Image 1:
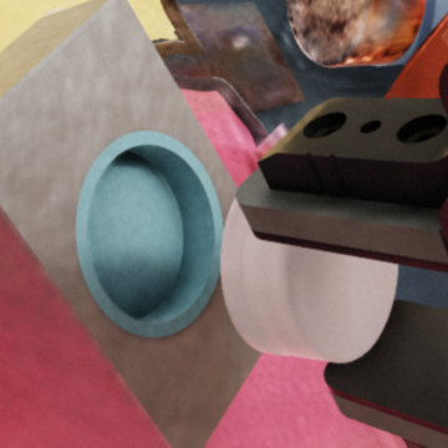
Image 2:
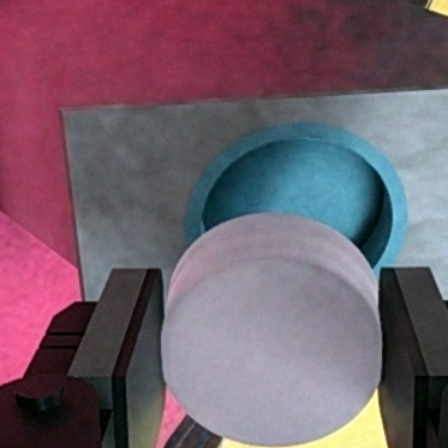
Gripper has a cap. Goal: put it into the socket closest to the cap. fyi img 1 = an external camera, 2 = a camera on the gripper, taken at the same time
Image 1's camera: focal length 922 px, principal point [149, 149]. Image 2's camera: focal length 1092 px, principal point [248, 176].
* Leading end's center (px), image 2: [273, 304]
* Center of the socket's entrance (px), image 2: [297, 224]
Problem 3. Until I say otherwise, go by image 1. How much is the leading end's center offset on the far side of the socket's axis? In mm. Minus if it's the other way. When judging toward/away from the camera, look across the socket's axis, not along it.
+3
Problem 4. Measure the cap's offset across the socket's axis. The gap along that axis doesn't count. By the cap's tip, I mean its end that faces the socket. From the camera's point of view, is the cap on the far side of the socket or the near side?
The far side
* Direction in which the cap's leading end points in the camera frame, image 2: [0.05, -0.45, 0.89]
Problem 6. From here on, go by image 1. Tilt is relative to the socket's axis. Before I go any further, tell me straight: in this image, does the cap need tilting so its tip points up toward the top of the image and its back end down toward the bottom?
No
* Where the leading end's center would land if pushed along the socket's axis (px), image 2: [260, 221]
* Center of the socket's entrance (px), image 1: [155, 232]
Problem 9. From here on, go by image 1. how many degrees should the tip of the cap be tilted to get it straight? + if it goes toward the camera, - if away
-4°
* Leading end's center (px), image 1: [277, 257]
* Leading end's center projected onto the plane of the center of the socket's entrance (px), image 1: [168, 262]
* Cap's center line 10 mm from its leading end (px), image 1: [328, 261]
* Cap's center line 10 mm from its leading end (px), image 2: [271, 342]
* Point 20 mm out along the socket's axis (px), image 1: [234, 226]
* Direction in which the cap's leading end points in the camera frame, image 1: [-0.74, 0.02, 0.67]
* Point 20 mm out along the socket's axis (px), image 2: [310, 285]
